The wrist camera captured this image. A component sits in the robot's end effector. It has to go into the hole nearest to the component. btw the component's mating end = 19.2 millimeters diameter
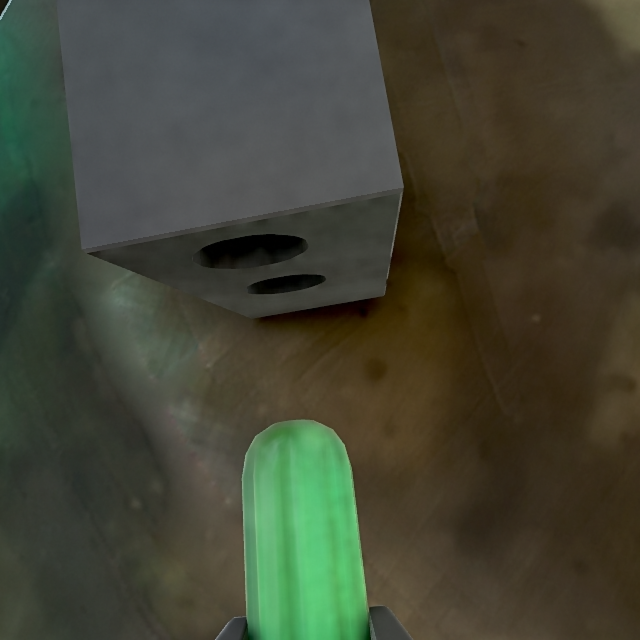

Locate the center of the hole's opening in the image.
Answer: [251, 253]

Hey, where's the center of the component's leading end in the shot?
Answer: [293, 421]

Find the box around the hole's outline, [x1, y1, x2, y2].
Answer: [192, 234, 308, 268]

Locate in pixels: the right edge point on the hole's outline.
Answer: [308, 246]

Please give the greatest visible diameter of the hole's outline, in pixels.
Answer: 117 px

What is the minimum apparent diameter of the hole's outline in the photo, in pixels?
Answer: 32 px

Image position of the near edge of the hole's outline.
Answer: [247, 235]

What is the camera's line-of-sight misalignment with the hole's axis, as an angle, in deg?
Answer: 74°

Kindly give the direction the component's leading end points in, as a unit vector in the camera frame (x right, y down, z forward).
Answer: [-0.10, -0.93, 0.37]

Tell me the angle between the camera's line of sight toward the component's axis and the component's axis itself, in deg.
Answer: 80°

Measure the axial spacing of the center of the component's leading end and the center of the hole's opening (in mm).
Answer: 31.0 mm

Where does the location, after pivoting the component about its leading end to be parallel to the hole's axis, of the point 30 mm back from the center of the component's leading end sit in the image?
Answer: [318, 591]

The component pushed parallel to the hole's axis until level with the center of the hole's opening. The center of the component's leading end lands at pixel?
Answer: [269, 259]

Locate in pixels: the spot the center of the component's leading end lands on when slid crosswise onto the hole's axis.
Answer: [276, 427]

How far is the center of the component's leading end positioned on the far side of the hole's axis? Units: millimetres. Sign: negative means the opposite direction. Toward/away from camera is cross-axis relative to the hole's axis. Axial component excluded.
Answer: 6.0

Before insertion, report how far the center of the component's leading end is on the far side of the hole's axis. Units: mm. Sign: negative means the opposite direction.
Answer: 6.0

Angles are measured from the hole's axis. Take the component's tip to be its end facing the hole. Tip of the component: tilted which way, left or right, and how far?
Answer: 4° to the right

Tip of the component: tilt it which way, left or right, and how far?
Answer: 4° to the left

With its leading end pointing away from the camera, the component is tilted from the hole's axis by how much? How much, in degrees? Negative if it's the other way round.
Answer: 15
